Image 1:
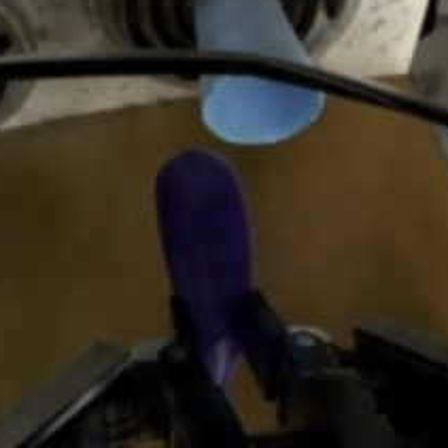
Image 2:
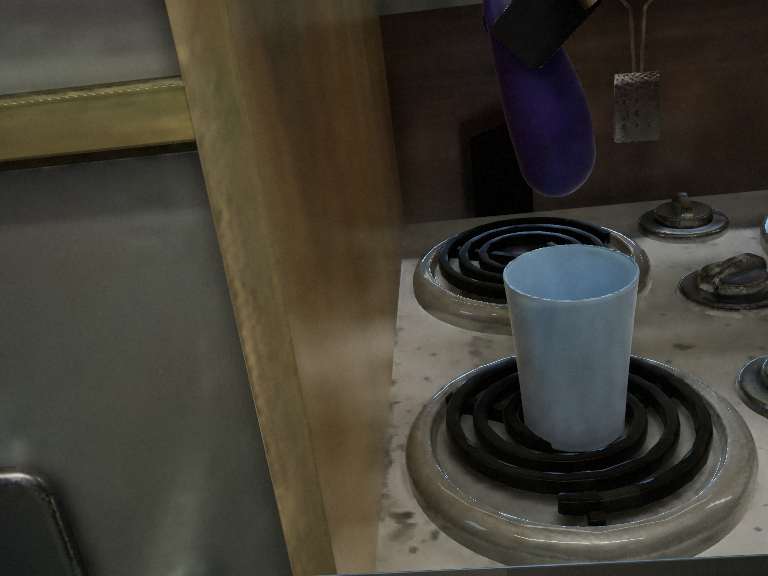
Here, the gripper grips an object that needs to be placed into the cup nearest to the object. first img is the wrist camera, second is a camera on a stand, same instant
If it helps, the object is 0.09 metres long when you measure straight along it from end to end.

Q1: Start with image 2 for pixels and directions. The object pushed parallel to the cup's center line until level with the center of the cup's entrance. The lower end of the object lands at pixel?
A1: (566, 238)

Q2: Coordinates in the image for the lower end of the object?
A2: (565, 192)

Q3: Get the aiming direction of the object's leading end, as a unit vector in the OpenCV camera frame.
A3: [0.35, 0.84, 0.41]

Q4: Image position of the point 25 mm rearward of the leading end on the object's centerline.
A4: (547, 132)

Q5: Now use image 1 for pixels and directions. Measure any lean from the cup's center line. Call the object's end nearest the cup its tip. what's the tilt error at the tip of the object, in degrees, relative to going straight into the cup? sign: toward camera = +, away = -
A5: +14°

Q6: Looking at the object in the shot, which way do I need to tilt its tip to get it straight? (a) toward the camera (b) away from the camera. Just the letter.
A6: b

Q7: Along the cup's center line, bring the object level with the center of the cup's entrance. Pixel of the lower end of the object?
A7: (184, 112)

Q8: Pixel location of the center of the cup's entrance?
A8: (263, 106)

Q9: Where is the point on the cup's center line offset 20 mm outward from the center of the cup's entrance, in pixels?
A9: (274, 147)

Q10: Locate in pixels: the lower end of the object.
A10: (190, 151)

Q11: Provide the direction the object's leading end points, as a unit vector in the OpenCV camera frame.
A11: [-0.13, -0.97, 0.22]

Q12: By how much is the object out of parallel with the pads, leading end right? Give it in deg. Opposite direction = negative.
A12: -4

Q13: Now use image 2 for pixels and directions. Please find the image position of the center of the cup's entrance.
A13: (570, 271)

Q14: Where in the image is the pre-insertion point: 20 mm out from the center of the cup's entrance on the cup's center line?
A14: (568, 219)

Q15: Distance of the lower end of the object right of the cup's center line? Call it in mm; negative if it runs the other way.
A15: -0.9

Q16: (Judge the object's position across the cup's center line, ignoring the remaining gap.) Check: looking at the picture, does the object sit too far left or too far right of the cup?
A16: Too far left
